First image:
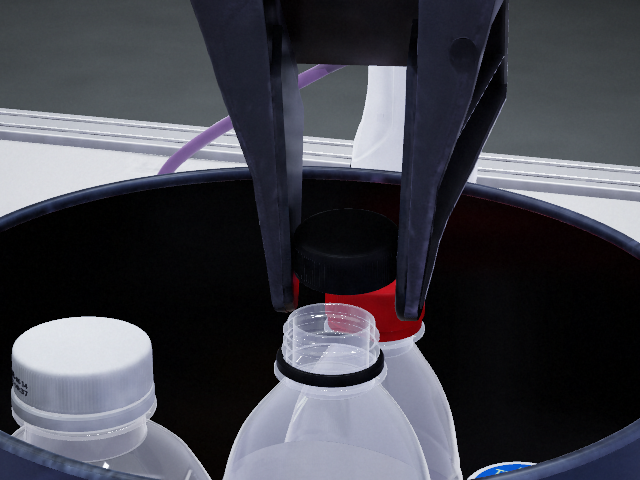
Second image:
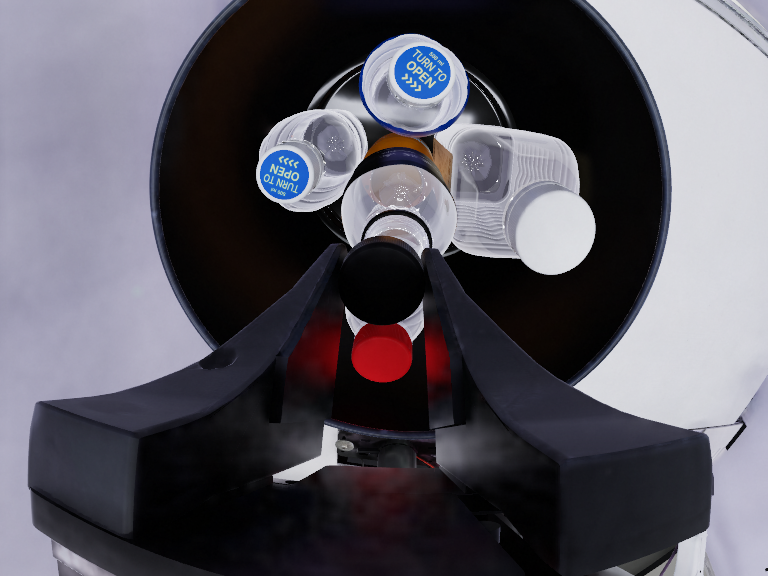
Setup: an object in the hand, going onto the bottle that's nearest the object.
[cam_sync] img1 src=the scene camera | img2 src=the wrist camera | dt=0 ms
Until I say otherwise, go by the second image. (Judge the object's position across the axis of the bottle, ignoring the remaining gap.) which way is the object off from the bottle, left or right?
left
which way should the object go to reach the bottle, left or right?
right
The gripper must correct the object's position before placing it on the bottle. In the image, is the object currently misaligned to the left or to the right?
To the left
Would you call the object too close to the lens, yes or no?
No
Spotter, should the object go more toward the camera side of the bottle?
Yes
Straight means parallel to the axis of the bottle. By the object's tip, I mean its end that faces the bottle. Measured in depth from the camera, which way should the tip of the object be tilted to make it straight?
Toward the camera
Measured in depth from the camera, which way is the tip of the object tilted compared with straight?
Away from the camera
